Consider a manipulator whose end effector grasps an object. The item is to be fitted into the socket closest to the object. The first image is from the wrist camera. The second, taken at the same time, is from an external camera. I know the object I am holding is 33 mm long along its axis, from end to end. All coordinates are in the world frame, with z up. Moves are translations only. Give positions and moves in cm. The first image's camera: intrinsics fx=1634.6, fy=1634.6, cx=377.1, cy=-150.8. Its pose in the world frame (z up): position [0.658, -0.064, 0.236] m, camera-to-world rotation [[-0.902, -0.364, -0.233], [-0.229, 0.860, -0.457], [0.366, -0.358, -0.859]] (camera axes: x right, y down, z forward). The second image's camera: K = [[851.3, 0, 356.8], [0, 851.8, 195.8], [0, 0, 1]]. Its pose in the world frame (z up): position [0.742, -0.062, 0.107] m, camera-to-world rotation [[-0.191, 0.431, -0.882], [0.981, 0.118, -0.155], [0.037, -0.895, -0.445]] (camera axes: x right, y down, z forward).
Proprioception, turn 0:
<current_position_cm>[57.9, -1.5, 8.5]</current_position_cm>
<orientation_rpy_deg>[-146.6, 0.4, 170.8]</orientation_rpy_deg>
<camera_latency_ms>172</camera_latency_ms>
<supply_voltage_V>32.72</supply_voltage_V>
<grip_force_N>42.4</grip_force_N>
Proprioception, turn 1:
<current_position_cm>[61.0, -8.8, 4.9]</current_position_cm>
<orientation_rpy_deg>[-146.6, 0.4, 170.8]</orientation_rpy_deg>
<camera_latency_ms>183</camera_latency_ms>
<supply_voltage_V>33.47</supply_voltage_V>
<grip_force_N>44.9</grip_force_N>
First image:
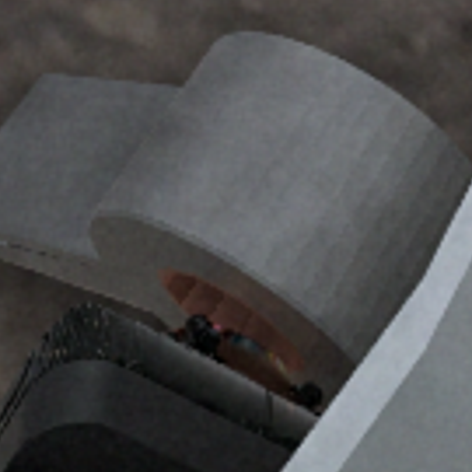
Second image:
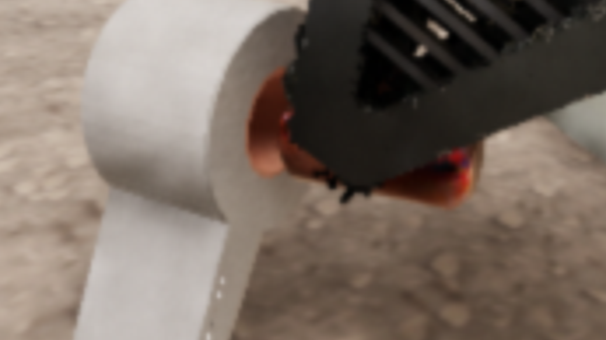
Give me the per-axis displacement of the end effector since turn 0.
[3.1, -7.3, -3.6]

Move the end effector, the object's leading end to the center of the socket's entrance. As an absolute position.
[61.2, -9.0, 5.1]

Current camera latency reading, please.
183 ms
